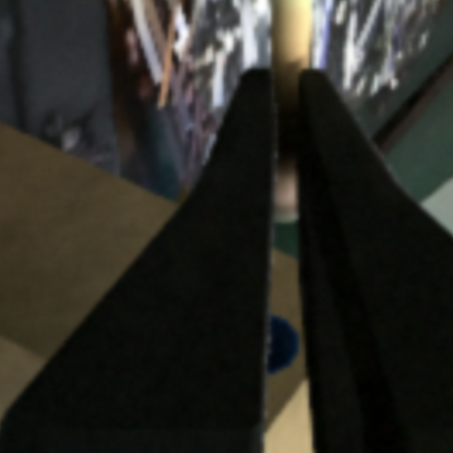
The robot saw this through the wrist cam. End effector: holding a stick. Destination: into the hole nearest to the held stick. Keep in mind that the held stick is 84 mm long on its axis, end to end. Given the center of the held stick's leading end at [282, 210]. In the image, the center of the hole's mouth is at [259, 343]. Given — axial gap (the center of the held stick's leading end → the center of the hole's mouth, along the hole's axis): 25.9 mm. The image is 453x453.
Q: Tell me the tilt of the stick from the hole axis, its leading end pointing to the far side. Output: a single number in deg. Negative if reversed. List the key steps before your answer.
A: Leading end at [282, 210]
20 mm back along its center line: [288, 80]
If it were straight, that would be at [286, 91]
The difference has a component of 11.3 px to the far side
At about 5.42 px/mm, that's 11.3 / 5.42 = 2.1 mm
Its rear end leans asin(2.1 / 20) = 6° that way, so its leading end points to the near side
=> -6

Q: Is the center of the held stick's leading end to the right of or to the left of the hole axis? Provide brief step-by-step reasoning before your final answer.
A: Leading end at [282, 210], hole at [259, 343]
Gap along the axis ≈ 25.9 mm
Pushed straight in, it lands at [277, 345]
Its miss has a component of 18.3 px right
Scale that way ≈ 7.28 px/mm
Offset = 18.3 / 7.28 = 2.5 mm
=> Right

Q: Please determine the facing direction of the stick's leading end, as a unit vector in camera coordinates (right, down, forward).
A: [-0.02, 0.86, 0.52]
